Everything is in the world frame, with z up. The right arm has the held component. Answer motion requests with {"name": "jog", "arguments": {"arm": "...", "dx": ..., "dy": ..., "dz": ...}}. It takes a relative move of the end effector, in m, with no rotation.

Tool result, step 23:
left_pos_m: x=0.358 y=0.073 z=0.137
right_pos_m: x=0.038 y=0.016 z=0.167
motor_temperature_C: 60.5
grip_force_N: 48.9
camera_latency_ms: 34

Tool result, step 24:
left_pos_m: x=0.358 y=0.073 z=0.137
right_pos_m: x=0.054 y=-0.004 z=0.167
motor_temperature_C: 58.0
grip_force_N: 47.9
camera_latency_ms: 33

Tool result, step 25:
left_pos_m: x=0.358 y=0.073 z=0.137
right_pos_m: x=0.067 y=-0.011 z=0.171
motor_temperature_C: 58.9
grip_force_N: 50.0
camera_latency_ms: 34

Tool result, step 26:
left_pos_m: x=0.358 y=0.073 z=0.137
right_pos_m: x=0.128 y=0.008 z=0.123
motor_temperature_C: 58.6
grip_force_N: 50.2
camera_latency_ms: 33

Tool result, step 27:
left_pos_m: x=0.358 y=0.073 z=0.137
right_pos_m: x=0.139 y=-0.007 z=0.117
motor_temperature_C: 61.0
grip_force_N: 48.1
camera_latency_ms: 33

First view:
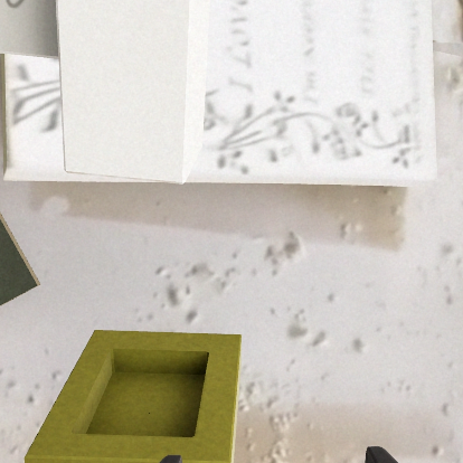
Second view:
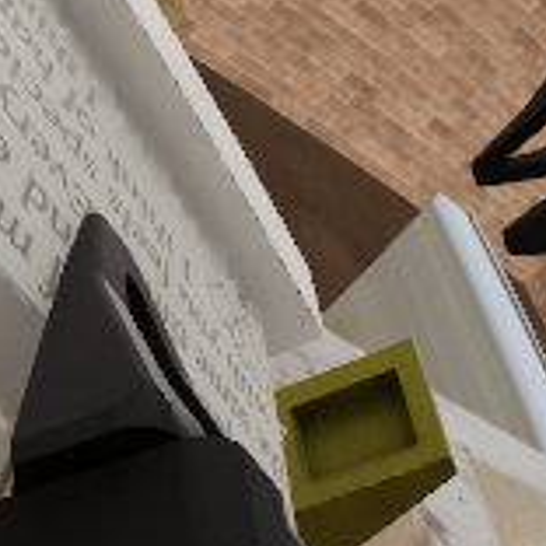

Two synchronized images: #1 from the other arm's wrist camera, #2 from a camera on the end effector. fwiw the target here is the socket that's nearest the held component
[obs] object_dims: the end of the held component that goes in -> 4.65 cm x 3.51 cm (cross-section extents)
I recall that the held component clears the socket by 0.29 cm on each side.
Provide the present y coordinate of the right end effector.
-0.007 m
